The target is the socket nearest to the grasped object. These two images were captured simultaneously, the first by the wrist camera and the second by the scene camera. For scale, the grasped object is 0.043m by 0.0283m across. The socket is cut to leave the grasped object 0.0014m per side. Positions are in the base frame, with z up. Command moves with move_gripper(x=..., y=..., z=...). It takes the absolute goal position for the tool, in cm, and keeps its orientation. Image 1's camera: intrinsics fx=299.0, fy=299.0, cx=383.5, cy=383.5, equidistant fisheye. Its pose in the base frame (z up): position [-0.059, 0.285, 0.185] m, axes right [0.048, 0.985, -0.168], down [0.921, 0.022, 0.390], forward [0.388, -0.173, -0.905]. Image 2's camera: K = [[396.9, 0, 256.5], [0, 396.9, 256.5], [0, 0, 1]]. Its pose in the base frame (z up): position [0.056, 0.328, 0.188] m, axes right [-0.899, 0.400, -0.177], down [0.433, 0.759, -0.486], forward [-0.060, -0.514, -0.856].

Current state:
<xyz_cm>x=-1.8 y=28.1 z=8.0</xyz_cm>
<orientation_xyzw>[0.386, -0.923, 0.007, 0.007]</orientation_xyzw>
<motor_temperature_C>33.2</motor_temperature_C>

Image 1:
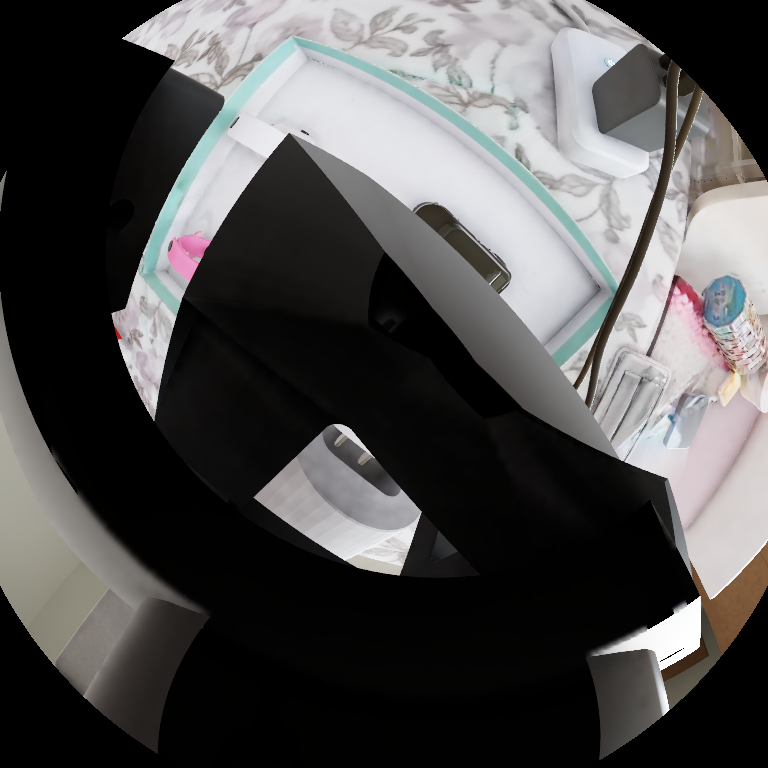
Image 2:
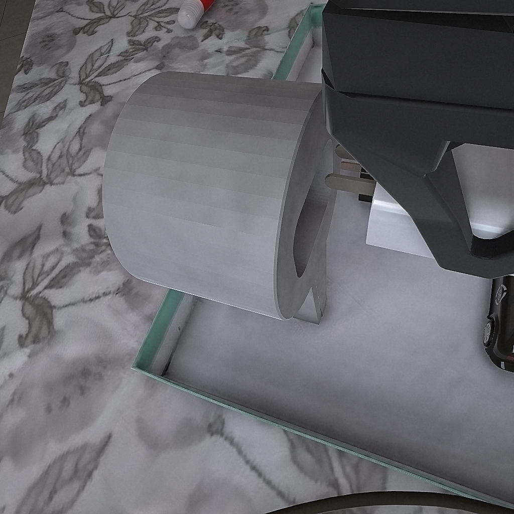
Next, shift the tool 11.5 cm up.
move_gripper(x=-1.8, y=28.1, z=19.5)
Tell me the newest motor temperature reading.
33.2 C
